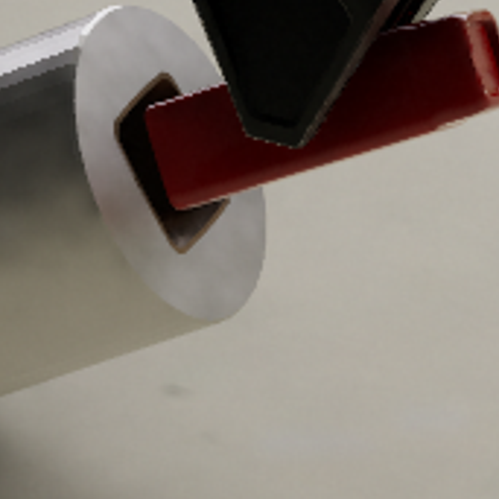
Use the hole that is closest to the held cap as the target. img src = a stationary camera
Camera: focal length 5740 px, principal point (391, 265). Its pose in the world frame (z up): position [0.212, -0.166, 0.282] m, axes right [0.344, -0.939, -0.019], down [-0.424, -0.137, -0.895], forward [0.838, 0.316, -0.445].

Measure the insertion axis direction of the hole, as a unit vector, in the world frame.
[0.00, 0.89, -0.45]
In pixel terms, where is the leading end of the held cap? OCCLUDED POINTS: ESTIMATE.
(178, 154)
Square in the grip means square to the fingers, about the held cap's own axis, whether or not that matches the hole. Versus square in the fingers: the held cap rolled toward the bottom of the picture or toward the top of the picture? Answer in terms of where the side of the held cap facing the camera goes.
up
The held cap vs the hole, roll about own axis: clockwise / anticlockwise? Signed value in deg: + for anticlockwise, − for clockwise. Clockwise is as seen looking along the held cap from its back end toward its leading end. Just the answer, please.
-18
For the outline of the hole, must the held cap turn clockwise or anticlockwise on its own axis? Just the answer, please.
anticlockwise
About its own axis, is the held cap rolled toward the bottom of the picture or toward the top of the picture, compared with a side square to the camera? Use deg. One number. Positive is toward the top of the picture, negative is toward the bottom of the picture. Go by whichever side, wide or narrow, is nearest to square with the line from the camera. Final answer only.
1
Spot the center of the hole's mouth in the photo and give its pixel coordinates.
(172, 162)
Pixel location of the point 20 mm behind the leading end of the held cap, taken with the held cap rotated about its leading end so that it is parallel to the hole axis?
(344, 95)
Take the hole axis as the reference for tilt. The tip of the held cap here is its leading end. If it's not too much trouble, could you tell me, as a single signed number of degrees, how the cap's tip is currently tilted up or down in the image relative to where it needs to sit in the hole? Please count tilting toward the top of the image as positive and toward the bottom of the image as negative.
+2°
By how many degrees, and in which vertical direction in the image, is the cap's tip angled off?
2° up
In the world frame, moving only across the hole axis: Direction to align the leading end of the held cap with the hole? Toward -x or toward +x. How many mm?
6.1 mm +x
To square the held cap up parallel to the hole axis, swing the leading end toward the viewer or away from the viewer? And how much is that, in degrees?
5° away
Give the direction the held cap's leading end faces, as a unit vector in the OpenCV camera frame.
[-0.88, 0.26, 0.40]
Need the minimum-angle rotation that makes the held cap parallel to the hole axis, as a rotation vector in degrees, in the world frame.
[-3, -2, -4]
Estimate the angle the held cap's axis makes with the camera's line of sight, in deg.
65
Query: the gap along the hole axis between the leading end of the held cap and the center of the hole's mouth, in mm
4.8
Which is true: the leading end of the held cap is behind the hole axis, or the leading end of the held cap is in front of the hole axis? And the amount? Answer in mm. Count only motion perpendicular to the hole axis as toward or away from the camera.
6.5 mm in front
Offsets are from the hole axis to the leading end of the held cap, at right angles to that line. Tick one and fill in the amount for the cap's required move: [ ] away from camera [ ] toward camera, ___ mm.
Away from camera, 6.5 mm
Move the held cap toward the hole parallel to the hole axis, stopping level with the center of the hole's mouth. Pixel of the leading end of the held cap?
(139, 168)
